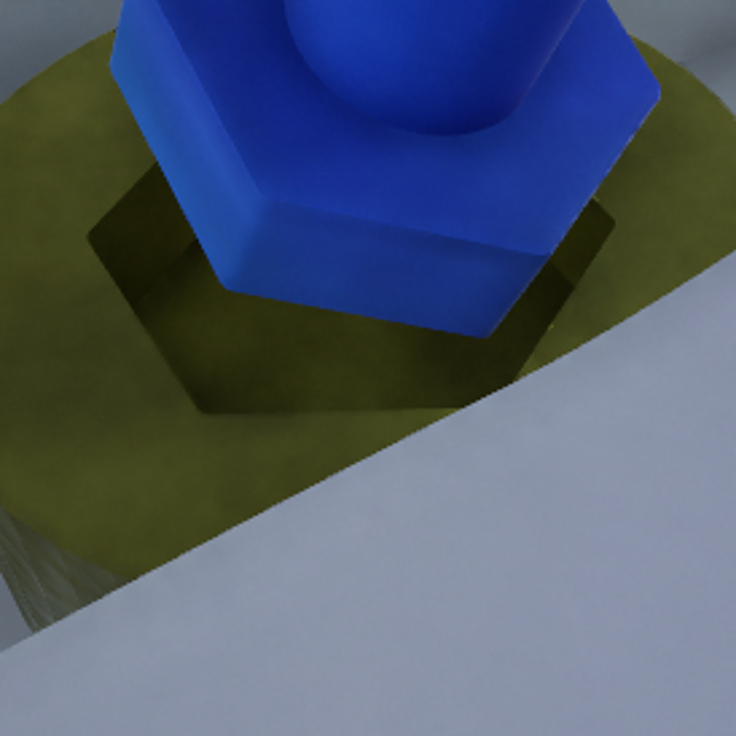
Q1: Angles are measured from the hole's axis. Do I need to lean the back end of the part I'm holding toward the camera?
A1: No.
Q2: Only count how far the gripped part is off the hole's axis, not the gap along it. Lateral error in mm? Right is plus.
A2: 2.1 mm
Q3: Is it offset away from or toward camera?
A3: Away
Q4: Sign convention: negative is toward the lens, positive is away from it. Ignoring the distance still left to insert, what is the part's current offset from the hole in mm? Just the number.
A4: 1.3
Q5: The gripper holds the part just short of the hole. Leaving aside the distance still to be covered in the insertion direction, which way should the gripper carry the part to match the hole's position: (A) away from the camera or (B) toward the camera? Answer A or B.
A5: B
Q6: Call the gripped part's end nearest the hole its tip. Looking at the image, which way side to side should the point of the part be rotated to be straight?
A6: Right
